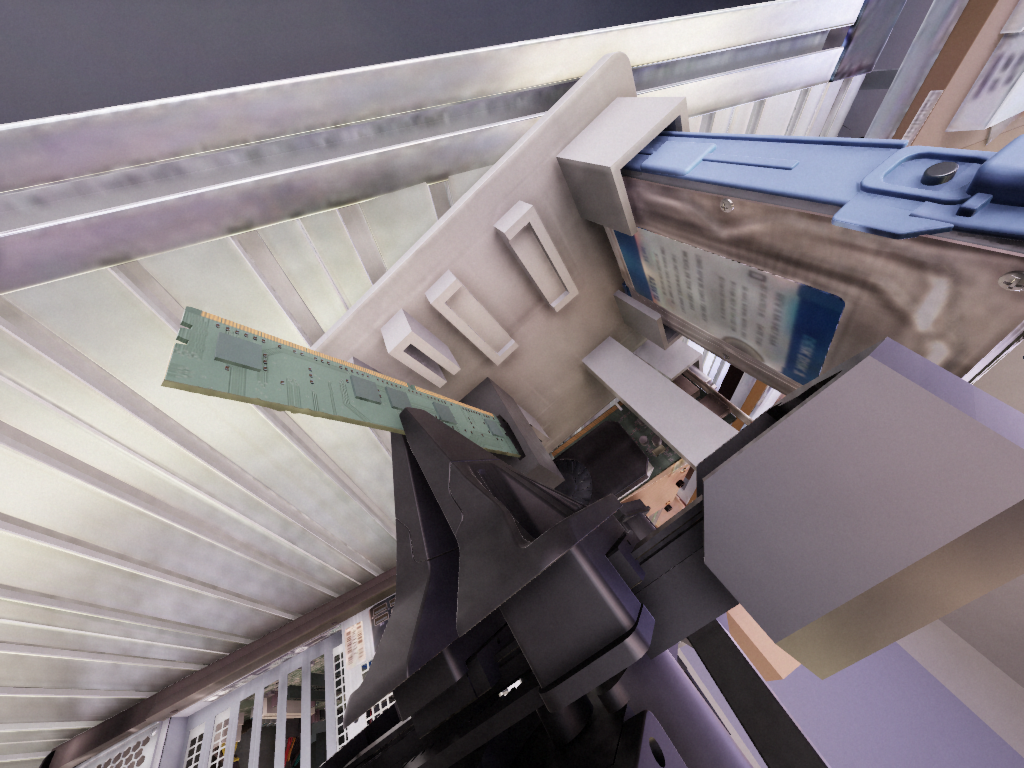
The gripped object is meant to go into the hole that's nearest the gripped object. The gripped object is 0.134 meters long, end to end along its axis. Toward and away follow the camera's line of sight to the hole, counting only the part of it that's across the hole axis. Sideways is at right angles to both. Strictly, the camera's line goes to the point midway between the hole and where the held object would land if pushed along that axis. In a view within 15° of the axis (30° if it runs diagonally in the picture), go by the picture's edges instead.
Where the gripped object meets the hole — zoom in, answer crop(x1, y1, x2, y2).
crop(320, 250, 570, 500)
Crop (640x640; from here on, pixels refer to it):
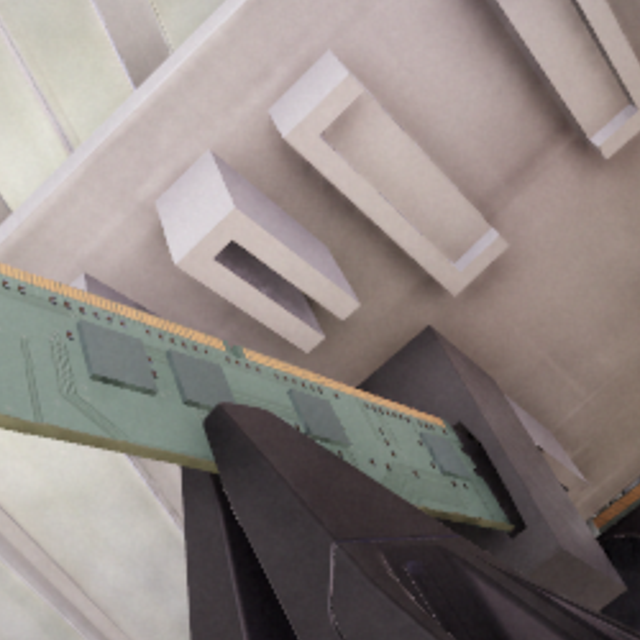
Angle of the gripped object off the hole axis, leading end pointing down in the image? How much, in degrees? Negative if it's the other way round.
-10
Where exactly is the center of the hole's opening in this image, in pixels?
[484, 476]
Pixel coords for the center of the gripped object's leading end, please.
[478, 473]
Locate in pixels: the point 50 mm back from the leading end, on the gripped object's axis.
[308, 424]
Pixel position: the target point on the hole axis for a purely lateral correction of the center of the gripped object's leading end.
[479, 472]
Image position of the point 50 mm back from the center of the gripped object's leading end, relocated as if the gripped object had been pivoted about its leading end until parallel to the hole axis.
[328, 373]
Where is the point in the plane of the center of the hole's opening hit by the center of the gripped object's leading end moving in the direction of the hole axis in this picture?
[483, 476]
